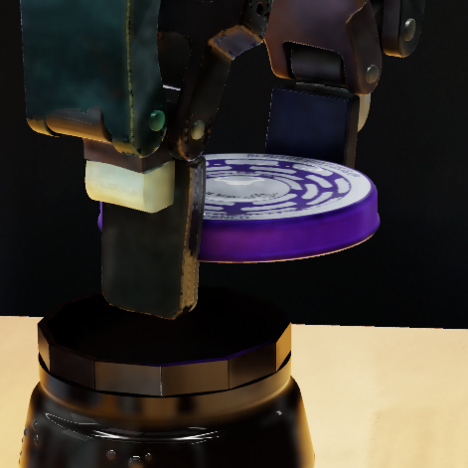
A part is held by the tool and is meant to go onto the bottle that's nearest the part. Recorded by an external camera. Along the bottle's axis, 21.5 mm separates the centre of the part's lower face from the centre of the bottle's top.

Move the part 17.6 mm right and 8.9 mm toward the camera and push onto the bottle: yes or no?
No. That move goes the wrong way. Shift the part 17.6 mm left and 8.9 mm toward the camera. Then push it straight on.
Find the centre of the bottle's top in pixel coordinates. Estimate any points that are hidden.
(165, 321)
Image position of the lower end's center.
(239, 222)
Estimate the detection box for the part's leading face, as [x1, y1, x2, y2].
[98, 187, 379, 263]
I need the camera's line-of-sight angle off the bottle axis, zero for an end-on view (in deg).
71 degrees
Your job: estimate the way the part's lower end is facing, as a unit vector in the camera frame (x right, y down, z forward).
[0.00, 0.95, 0.30]
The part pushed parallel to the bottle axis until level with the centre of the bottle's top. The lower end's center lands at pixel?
(239, 308)
